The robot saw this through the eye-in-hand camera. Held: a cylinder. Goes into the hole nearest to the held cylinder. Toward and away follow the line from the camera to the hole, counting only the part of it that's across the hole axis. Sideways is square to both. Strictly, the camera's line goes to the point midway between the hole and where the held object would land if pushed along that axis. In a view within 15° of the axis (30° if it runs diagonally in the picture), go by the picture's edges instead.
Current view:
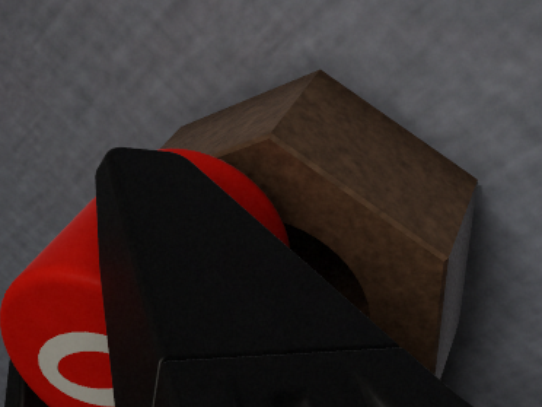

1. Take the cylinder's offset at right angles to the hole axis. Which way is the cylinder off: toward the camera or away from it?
Toward the camera, 5.8 mm.

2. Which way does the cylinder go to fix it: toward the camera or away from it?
Away from the camera, 5.8 mm.

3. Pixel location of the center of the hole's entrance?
(274, 300)

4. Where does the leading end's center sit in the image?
(200, 230)

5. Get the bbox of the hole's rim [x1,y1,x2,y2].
[185, 217, 369, 374]

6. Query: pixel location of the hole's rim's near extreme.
(319, 240)

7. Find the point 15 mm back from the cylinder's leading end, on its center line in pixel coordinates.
(151, 295)

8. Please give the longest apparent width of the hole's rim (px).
199

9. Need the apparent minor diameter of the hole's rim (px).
138

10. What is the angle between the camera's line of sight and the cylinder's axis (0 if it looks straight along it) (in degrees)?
45

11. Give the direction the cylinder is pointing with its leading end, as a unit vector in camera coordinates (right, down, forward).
[0.39, -0.54, 0.75]

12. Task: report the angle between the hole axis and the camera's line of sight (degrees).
46

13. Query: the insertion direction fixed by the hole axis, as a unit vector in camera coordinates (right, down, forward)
[0.40, -0.54, 0.74]

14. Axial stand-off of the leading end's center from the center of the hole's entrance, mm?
2.5 mm

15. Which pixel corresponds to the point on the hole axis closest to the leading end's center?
(268, 310)

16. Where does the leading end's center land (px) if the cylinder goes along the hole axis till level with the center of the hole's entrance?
(207, 221)
